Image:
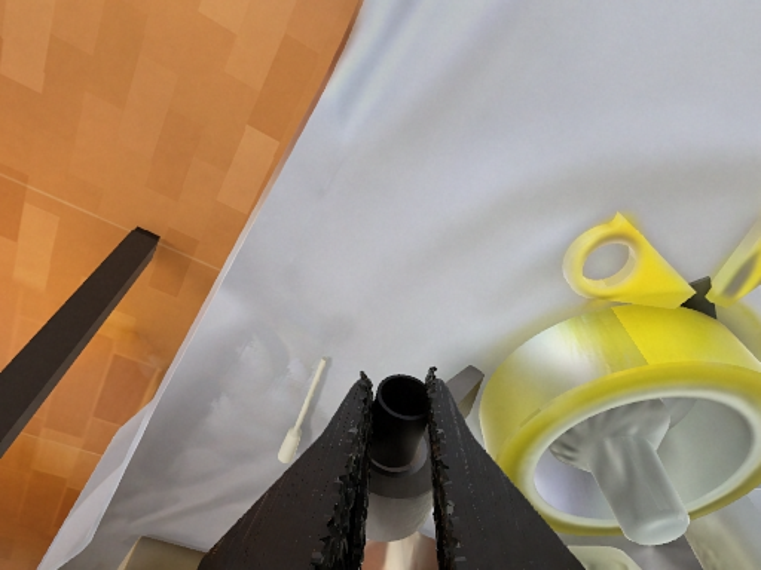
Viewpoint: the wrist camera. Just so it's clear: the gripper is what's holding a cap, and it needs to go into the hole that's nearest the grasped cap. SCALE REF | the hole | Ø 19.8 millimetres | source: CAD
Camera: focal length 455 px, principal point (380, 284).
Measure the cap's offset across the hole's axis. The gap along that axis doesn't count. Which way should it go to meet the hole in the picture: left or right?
Right
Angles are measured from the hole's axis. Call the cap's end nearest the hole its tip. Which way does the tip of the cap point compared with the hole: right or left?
Left
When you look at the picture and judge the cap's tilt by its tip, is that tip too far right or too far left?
The tip is too far left.
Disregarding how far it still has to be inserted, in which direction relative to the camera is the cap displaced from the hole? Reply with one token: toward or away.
toward
